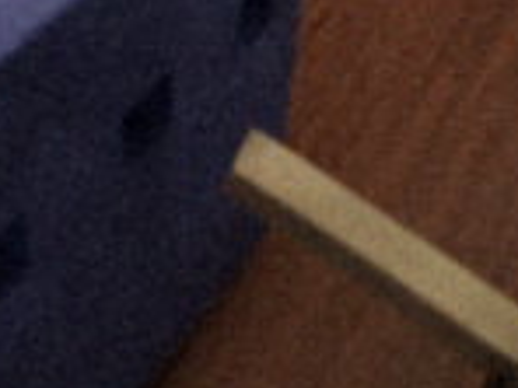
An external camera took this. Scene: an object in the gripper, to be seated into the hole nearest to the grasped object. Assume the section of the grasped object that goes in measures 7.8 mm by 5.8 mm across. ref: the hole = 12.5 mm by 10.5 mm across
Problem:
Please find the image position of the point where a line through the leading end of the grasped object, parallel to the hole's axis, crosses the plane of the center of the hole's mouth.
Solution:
[148, 122]

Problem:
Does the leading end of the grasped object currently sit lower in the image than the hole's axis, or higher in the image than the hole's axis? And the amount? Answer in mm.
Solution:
0 mm

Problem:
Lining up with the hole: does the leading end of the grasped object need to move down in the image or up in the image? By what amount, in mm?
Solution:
0 mm

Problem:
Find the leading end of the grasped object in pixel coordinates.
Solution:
[233, 156]

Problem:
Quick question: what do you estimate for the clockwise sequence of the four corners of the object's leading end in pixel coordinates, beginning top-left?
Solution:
[252, 125], [242, 151], [213, 188], [223, 162]

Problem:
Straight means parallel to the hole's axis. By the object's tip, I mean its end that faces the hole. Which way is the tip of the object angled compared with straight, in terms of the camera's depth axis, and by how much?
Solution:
Toward the camera, 9°

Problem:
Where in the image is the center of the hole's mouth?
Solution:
[148, 122]

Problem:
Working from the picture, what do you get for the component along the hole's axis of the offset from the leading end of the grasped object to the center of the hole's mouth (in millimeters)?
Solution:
13 mm

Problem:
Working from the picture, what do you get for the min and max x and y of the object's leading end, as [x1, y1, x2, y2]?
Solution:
[213, 125, 252, 188]

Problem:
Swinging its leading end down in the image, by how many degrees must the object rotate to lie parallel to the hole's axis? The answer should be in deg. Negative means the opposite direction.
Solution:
10

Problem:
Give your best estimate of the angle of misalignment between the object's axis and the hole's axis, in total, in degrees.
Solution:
14°

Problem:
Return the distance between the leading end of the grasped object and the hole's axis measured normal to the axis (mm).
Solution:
0 mm
